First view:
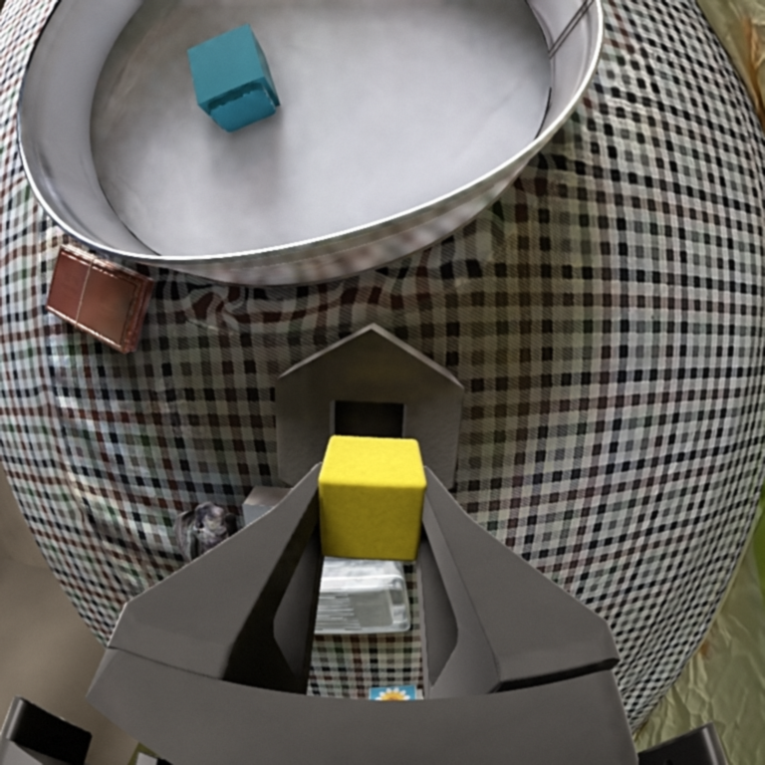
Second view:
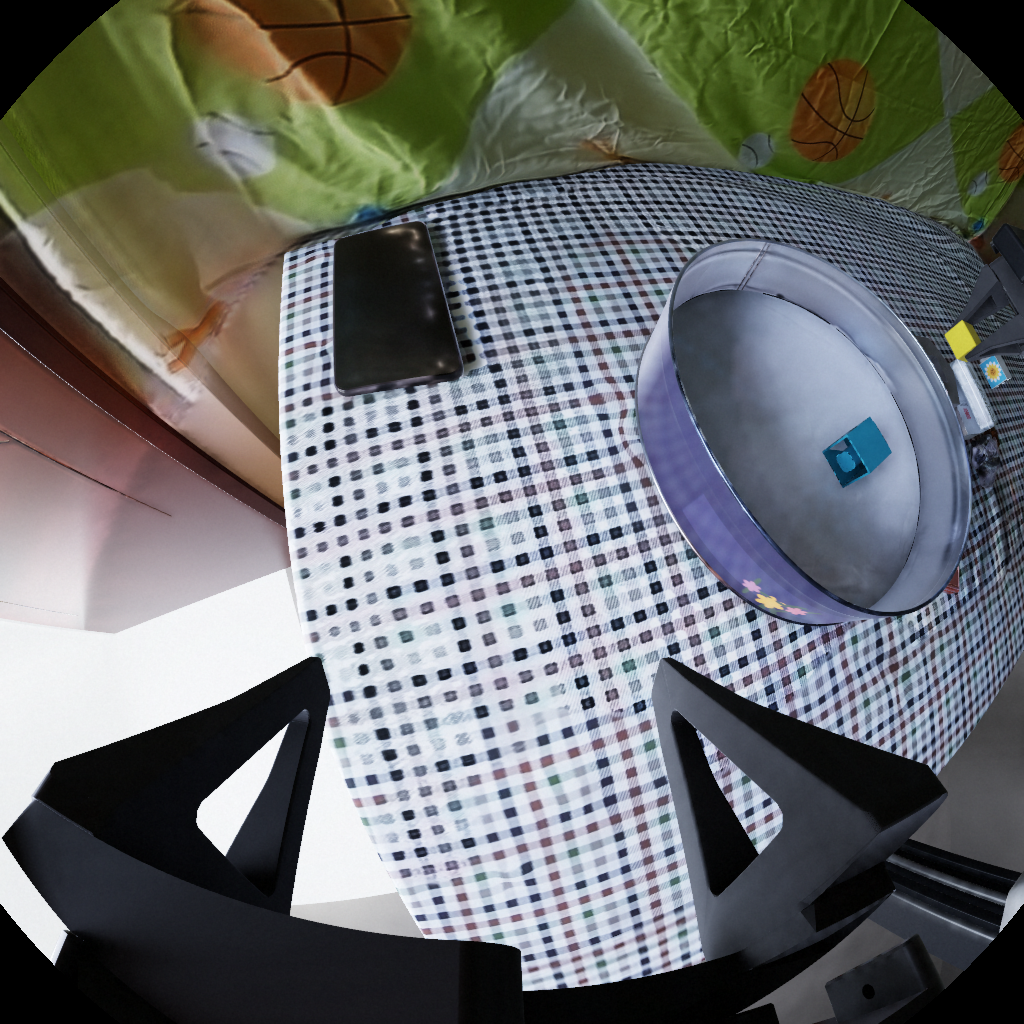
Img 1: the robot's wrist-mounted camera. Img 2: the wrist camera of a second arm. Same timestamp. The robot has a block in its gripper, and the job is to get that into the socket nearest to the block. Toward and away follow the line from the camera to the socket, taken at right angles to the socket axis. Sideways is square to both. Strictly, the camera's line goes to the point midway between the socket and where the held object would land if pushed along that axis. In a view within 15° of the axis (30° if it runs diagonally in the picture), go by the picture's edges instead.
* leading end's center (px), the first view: (372, 474)
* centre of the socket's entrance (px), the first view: (367, 437)
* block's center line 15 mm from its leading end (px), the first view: (371, 499)
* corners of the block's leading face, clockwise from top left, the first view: (330, 433), (418, 438), (411, 509), (331, 505)
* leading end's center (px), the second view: (955, 348)
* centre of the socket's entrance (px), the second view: (935, 368)
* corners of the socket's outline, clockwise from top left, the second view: (922, 353), (935, 356), (948, 382), (935, 381)
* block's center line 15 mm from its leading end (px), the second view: (965, 340)
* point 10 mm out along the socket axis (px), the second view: (942, 363)
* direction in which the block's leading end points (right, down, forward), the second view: [-0.10, 0.29, 0.95]
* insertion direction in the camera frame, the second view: [-0.04, 0.28, 0.96]
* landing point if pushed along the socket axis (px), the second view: (934, 365)
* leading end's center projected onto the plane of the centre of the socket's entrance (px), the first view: (374, 438)

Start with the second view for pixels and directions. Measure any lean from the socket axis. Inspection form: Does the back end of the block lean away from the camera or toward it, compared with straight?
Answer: The back end leans 3.5° away from the camera.

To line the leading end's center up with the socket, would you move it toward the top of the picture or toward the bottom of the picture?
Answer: down

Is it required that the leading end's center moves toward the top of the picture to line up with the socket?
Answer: no
